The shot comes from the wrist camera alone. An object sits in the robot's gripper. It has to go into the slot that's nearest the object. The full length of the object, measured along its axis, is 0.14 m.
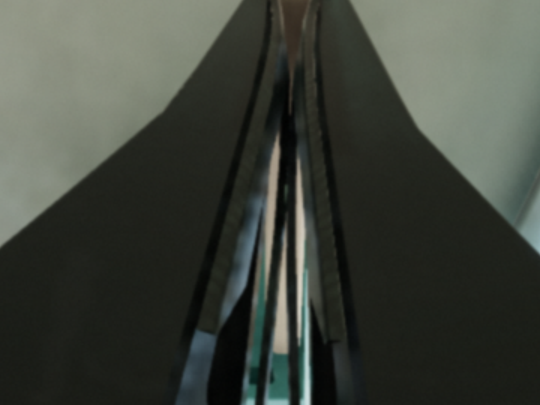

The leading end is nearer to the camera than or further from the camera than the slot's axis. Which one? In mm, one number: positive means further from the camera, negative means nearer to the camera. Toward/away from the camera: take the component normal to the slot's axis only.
+3
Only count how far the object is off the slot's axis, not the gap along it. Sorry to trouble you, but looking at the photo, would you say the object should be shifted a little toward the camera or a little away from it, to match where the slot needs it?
toward
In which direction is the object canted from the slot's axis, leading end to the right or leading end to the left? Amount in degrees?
left, 4°
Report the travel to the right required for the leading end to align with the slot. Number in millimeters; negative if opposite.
-6
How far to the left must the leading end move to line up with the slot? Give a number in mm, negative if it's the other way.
+6
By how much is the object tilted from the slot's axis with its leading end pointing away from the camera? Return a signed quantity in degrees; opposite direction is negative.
-1
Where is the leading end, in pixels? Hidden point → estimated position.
(282, 352)
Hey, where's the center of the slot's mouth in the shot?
(252, 375)
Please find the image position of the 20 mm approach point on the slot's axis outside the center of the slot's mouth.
(242, 314)
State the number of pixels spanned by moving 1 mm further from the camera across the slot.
4.5
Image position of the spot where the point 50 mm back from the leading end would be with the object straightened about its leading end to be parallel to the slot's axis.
(261, 159)
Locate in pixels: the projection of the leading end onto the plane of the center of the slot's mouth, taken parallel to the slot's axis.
(283, 357)
